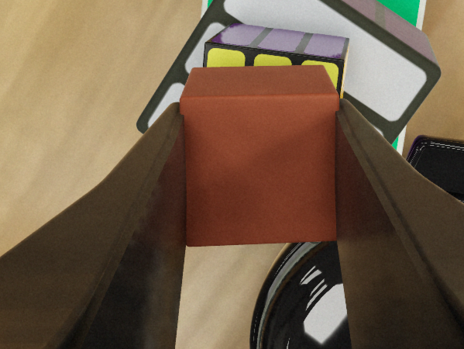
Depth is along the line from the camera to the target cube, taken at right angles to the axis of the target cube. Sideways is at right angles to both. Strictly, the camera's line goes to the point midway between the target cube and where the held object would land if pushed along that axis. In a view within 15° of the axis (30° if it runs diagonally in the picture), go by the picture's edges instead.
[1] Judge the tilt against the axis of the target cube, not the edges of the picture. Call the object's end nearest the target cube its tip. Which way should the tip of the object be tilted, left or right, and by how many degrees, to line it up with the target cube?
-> Right, 8 degrees
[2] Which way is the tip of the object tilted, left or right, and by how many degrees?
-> Left, 8 degrees
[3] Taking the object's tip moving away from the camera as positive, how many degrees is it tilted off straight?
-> 5°
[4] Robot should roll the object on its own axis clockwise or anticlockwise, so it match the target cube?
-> clockwise
